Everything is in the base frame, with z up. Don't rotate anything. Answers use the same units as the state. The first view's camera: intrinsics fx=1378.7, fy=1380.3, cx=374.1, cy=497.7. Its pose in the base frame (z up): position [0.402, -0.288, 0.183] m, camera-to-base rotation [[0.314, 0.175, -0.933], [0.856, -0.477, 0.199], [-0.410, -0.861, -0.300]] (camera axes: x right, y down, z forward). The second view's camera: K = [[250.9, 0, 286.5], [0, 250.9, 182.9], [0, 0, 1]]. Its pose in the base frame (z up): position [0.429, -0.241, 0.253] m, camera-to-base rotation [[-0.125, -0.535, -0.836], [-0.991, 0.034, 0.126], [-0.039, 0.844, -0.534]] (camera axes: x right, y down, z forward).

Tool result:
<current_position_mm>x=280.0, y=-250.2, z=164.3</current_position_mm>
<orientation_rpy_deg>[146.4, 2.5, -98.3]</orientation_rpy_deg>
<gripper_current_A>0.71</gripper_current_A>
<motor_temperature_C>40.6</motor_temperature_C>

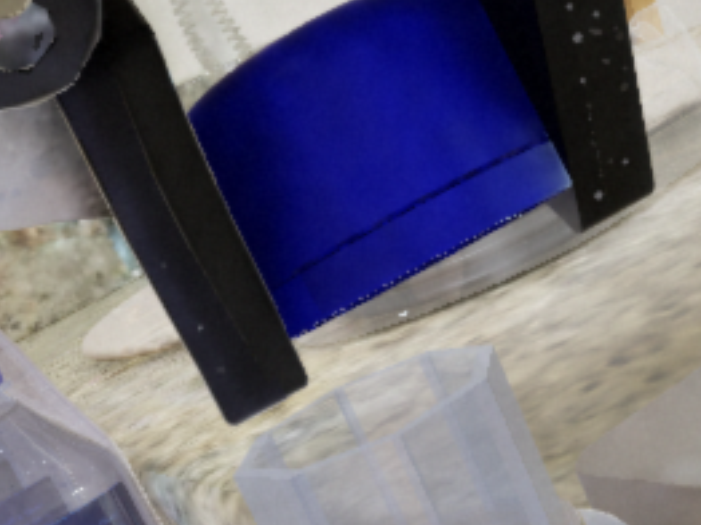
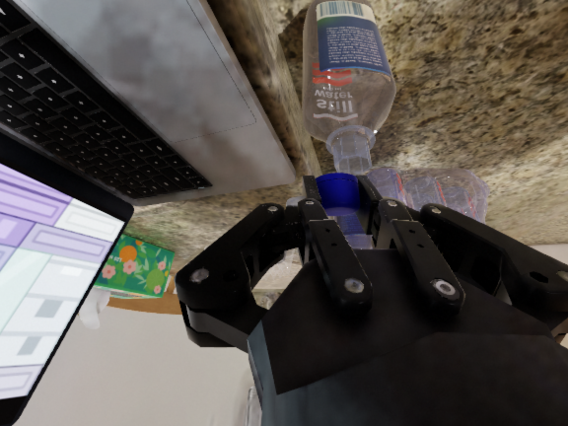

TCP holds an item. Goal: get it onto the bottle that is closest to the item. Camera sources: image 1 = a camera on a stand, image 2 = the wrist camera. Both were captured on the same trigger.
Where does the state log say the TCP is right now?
x=280.0, y=-250.2, z=164.3
